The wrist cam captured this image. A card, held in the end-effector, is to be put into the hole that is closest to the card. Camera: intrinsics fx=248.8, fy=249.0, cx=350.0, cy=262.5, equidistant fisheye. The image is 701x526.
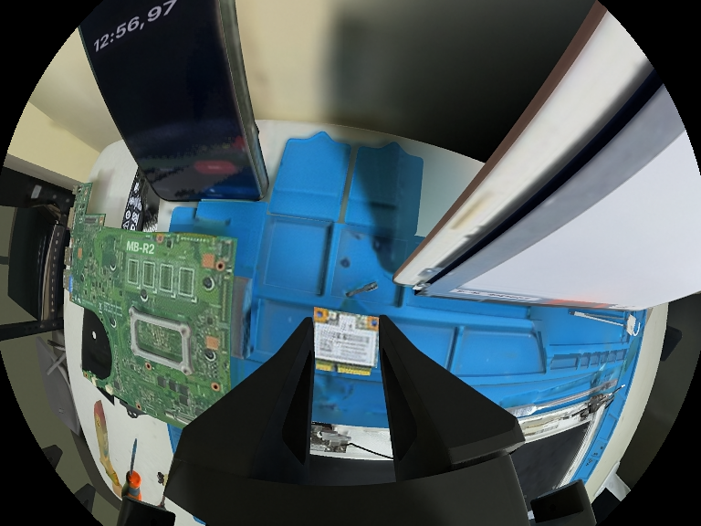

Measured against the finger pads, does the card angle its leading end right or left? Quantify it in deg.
Hard to tell from this view: somewhere between 5° left and 27° right. A closer look or another angle would help.

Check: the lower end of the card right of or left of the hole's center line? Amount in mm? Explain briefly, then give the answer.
Leading end at (345, 341), hole at (356, 343)
Gap along the axis ≈ 11.4 mm
Pushed straight in, it lands at (345, 335)
Its miss has a component of 11.2 px left
Scale that way ≈ 1.93 px/mm
Offset = 11.2 / 1.93 = 5.8 mm
Final answer: 5.8 mm left

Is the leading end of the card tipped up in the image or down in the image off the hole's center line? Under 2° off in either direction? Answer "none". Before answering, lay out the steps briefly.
Leading end at (345, 341)
10 mm back along its center line: (344, 344)
If it were straight, that would be at (344, 347)
The difference has a component of 3.4 px up in the image
At about 2.18 px/mm, that's 3.4 / 2.18 = 1.6 mm
Its rear end leans asin(1.6 / 10) = 9° that way, so its leading end points down in the image
Final answer: Down

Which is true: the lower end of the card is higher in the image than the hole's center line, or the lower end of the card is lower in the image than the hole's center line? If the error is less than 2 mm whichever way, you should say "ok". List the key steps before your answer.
Leading end at (345, 341), hole at (356, 343)
Gap along the axis ≈ 11.4 mm
Pushed straight in, it lands at (345, 335)
Its miss has a component of 7.8 px up in the image
Scale that way ≈ 1.84 px/mm
Offset = 7.8 / 1.84 = 4.2 mm
Final answer: Higher
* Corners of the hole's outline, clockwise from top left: (258, 298), (457, 326), (446, 377), (253, 351)
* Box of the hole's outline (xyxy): [253, 298, 457, 377]
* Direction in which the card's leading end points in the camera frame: [-0.01, 0.21, 0.98]
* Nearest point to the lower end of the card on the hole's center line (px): (357, 350)
